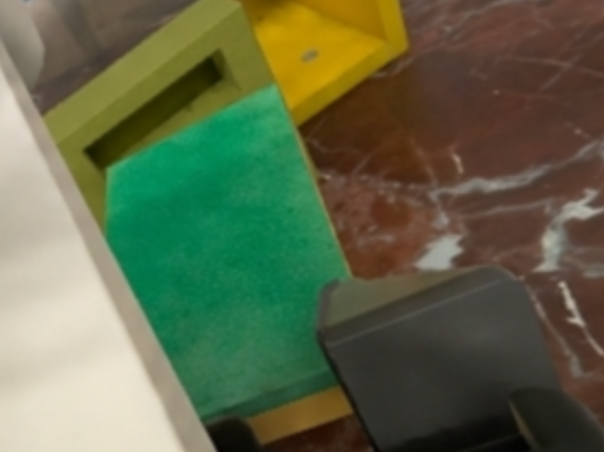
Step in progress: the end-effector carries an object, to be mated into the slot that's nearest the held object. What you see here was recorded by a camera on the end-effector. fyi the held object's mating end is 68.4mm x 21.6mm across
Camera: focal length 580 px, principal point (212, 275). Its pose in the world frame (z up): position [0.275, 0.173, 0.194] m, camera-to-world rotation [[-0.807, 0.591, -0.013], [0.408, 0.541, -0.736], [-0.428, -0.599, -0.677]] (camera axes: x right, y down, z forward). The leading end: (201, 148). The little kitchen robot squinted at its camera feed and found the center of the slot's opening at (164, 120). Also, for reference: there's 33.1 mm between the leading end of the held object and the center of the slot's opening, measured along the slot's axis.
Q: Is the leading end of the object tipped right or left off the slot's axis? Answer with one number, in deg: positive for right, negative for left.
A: 17
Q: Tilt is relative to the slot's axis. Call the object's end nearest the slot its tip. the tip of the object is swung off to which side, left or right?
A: right
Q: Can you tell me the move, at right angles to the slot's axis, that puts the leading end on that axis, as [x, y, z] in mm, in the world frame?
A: [2.6, 0.0, 0.5]
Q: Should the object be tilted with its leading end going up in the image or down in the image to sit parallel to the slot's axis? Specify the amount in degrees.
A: 9° down
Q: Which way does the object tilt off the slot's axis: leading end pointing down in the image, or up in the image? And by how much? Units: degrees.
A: 9° up
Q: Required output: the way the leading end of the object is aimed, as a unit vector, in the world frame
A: [-0.34, -0.94, 0.00]
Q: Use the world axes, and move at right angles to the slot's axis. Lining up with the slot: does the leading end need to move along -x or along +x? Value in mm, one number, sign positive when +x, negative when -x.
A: 2.6
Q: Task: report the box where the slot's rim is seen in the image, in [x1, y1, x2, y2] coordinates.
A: [80, 46, 242, 189]
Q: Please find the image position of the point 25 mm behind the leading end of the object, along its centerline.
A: (208, 188)
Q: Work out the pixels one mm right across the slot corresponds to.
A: 2.3
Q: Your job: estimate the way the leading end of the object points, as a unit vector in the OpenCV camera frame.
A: [-0.11, -0.71, 0.70]
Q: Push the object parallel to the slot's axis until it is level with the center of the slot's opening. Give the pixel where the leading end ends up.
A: (169, 117)
